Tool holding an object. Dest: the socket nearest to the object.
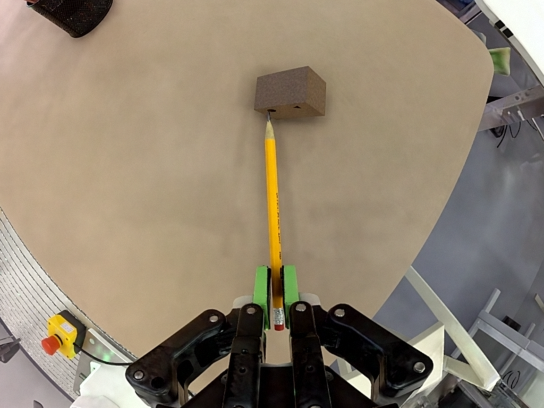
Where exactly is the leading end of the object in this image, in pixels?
[268, 111]

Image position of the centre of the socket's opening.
[271, 110]

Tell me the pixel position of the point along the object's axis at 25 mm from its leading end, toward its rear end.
[269, 139]

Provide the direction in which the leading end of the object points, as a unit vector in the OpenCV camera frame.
[-0.05, -0.98, 0.18]

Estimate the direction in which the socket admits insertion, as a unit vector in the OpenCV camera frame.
[0.08, -0.99, -0.07]

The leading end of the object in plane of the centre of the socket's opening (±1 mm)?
yes

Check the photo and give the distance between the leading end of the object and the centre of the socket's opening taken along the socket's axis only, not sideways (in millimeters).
0.9

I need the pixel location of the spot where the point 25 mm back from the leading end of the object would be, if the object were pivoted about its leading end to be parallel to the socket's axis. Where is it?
[265, 141]

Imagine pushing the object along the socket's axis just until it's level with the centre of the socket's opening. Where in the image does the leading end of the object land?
[268, 110]

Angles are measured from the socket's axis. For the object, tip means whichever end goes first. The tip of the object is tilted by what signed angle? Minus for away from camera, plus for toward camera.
-14°

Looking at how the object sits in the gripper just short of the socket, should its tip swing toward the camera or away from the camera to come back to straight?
Its tip should swing 14° toward the camera.

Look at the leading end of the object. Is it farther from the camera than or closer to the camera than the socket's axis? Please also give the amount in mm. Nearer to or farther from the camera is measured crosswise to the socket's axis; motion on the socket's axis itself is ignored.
Hard to tell from this view: probably between 8.0 mm closer and 3.0 mm farther. I'd look again from closer, or from another side.

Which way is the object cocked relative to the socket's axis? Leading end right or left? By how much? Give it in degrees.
7 degrees left

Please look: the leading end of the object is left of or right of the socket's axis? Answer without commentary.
left

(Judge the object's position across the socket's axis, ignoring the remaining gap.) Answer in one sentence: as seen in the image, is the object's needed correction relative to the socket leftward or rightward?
Its needed correction is rightward.
